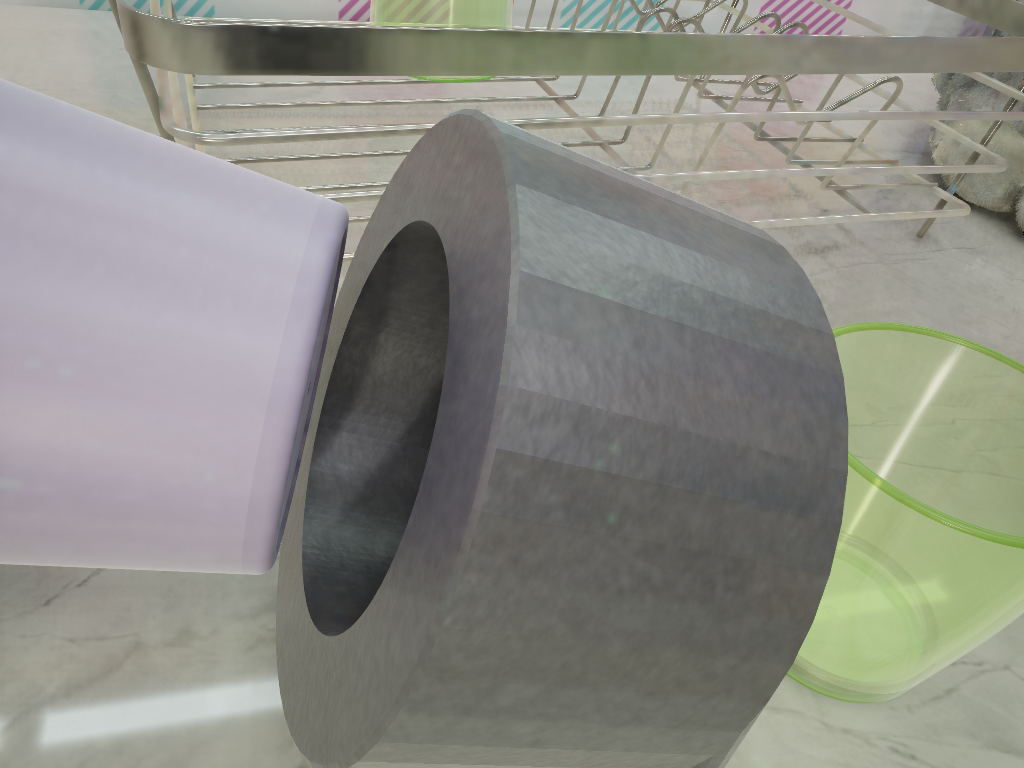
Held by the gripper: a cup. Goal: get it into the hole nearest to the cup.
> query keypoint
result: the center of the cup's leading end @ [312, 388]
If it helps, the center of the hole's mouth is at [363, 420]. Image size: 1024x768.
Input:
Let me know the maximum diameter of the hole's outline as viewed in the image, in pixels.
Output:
426

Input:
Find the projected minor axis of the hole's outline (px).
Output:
114

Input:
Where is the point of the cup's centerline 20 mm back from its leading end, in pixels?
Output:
[186, 363]

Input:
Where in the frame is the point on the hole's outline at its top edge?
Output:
[410, 223]

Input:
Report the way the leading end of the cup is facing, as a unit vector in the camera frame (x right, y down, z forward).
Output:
[0.96, 0.20, 0.21]

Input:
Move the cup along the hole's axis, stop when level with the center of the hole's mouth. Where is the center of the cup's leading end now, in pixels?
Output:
[363, 400]

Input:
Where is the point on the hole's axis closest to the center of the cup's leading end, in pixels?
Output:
[311, 409]

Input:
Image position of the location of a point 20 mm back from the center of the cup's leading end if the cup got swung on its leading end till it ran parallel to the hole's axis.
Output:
[185, 359]

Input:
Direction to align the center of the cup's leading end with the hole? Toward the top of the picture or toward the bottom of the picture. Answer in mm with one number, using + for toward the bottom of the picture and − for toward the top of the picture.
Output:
+3.3

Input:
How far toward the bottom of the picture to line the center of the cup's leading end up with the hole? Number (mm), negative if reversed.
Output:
+3.3

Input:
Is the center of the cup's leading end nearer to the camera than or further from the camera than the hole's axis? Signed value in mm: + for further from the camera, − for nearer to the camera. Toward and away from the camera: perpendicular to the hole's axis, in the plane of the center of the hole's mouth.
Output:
+2.9

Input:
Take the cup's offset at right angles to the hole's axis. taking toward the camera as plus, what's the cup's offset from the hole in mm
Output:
-2.9 mm

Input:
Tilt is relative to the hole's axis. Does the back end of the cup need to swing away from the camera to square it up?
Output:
No

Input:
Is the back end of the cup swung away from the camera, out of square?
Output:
Yes

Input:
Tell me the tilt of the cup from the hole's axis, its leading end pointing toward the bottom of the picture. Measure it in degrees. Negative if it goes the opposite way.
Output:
-1.4
